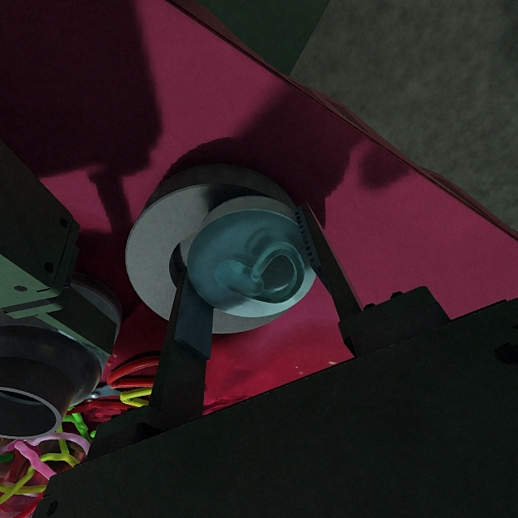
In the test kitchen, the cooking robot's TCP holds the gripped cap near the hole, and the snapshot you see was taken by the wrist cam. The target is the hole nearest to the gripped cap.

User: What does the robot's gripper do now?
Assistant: Tilt the gripped cap's tail end 3 degrees right, pivoting on its leading end. Shift the gripped cap 19.2 mm left and 27.2 mm away from the camera. Then guide it straight in.
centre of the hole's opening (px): (221, 271)
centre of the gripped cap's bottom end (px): (252, 247)
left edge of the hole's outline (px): (169, 271)
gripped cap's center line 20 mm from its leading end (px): (252, 267)
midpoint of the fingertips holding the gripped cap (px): (251, 255)
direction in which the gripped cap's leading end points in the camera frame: [-0.02, -0.56, 0.83]
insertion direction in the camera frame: [-0.06, -0.57, 0.82]
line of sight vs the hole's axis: 37 degrees
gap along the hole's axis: 13.2 mm
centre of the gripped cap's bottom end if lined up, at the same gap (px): (220, 284)
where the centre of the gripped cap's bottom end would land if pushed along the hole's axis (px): (251, 235)
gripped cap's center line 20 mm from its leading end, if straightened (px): (254, 268)
